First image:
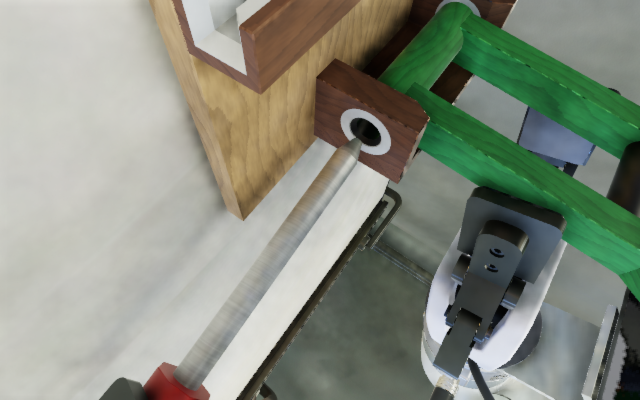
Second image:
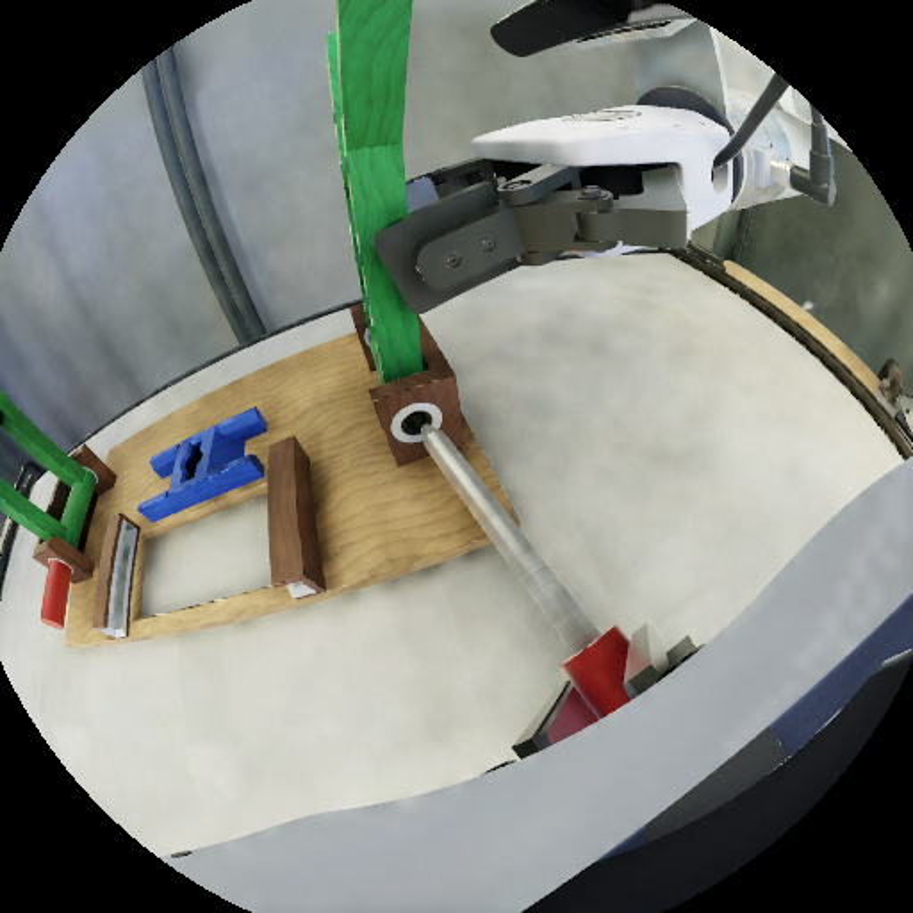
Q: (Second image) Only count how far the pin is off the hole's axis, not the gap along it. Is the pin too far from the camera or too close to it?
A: Too far from the camera, by 1.1 mm.
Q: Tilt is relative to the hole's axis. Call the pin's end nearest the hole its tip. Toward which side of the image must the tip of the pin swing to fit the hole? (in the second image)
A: Right
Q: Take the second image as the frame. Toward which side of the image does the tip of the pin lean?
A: Left
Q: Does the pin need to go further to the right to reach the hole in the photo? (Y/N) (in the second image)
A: N
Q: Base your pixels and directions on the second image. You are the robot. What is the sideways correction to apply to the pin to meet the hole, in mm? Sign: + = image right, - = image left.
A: -2.5 mm
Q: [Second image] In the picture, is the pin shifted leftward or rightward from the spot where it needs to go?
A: It's shifted rightward.
